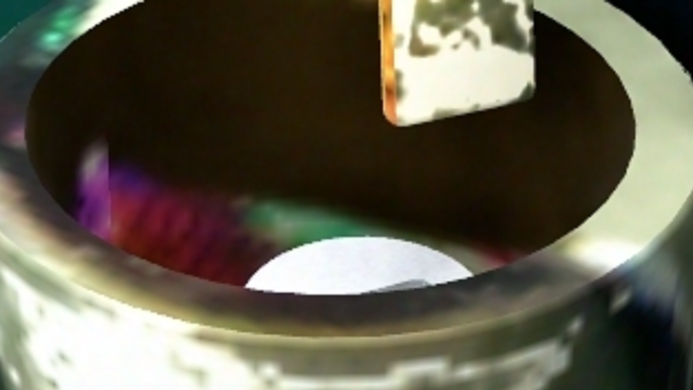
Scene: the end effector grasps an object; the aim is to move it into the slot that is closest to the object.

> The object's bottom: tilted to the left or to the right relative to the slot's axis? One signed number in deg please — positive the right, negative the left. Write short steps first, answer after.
Bottom at (459, 111)
10 mm back along its center line: (457, 35)
If it were straight, that would be at (461, 40)
The difference has a component of 4.0 px to the left
At about 8.26 px/mm, that's 4.0 / 8.26 = 0.5 mm
Its top leans asin(0.5 / 10) = 3° that way, so its bottom points to the right
Answer: +3

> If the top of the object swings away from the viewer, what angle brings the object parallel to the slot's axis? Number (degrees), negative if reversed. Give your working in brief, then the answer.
Bottom at (459, 111)
10 mm back along its center line: (457, 35)
If it were straight, that would be at (461, 40)
The difference has a component of 5.6 px away from the viewer
At about 4.24 px/mm, that's 5.6 / 4.24 = 1.3 mm
Its top leans asin(1.3 / 10) = 7° that way, so its bottom points toward the viewer
Answer: -7

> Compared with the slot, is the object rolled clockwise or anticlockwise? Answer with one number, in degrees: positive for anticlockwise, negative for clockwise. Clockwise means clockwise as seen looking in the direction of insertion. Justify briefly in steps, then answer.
Across its bottom, its midline runs from (386, 126) to (530, 96)
Matched to the slot, that would run from (388, 127) to (529, 95)
So it's rolled about 2° clockwise
Answer: -2

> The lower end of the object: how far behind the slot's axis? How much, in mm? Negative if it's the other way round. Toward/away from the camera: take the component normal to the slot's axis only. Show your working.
Bottom at (459, 111), slot at (364, 306)
Gap along the axis ≈ 31.3 mm
Pushed straight in, it lands at (452, 317)
Its miss has a component of 8.7 px toward the viewer
Scale that way ≈ 4.53 px/mm
Offset = 8.7 / 4.53 = 1.9 mm
Answer: -1.9

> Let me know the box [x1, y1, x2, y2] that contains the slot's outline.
[289, 279, 438, 334]

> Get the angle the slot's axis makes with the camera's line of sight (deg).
54

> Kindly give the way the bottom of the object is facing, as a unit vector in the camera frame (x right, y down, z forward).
[0.04, 0.88, 0.47]
